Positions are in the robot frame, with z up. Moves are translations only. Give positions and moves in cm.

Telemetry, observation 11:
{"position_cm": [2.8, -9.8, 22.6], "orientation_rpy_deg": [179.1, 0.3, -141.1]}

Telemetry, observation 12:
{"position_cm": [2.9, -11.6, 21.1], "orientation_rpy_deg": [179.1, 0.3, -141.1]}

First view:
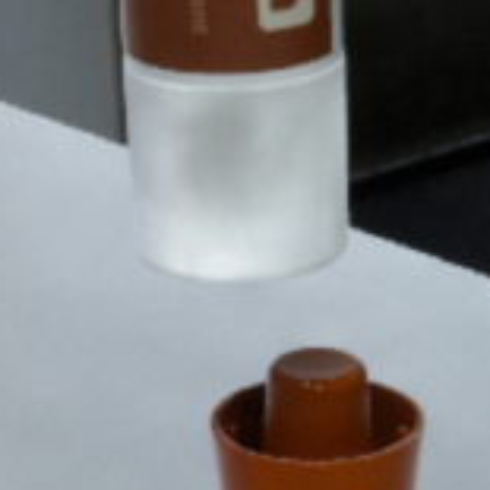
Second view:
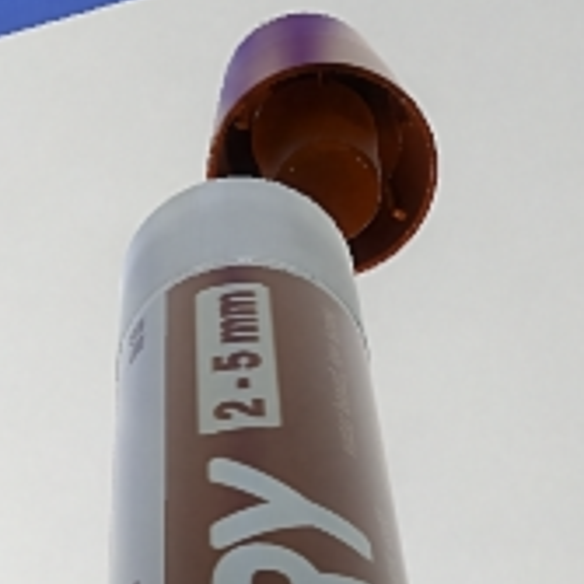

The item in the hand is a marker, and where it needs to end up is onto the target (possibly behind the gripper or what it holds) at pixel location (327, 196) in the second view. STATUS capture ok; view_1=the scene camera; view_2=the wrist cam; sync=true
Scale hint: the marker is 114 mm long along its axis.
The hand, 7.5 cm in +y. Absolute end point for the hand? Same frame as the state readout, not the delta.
[2.9, -4.1, 21.1]
